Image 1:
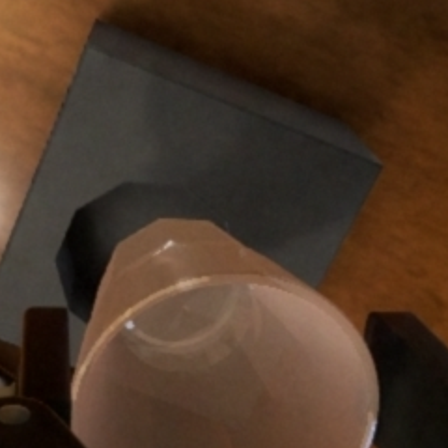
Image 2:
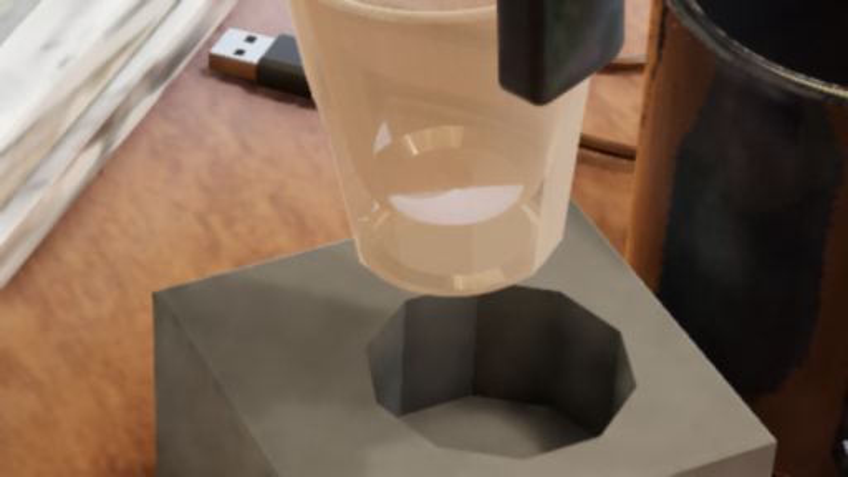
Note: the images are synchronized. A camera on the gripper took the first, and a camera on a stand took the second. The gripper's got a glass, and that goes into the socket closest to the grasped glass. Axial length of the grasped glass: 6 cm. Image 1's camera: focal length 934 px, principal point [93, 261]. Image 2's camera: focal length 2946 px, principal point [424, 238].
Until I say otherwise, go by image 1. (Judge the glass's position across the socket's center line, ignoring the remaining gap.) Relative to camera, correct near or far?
Far

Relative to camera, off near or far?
Near

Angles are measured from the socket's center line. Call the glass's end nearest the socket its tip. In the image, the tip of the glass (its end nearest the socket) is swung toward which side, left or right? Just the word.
left

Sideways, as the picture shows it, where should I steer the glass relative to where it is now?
Further left
